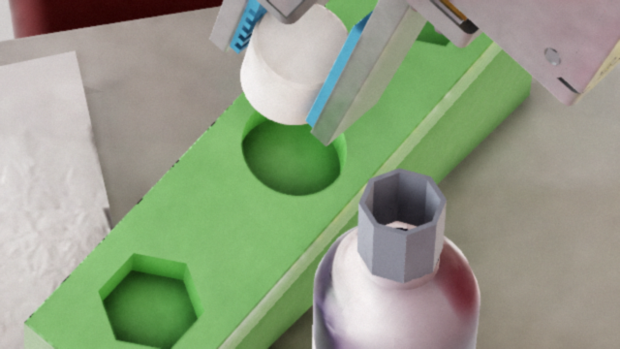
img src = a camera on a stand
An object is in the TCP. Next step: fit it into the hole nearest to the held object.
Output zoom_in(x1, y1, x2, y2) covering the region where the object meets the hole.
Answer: zoom_in(160, 0, 420, 260)
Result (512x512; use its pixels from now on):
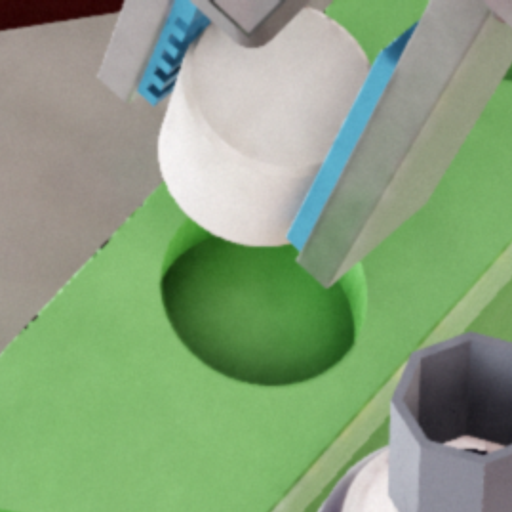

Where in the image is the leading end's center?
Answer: (253, 159)

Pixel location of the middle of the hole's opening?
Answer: (264, 288)

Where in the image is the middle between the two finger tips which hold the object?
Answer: (265, 135)

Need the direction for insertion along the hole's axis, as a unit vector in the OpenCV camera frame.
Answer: [-0.12, 0.38, 0.92]

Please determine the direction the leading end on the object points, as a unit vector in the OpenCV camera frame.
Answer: [-0.17, 0.40, 0.90]

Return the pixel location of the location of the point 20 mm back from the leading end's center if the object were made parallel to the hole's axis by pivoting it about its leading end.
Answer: (269, 96)

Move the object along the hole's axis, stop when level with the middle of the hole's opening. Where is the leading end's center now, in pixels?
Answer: (229, 251)

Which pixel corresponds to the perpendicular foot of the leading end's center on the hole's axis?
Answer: (290, 198)

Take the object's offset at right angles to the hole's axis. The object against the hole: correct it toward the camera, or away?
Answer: toward the camera

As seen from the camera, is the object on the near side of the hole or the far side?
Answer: far

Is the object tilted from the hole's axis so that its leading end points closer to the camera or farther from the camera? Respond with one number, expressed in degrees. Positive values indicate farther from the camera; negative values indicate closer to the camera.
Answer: -2

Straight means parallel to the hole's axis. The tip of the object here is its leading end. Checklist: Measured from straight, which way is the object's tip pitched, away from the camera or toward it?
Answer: The tip is pitched 2° toward the camera.

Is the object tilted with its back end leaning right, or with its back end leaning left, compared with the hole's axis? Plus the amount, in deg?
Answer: right, 3°
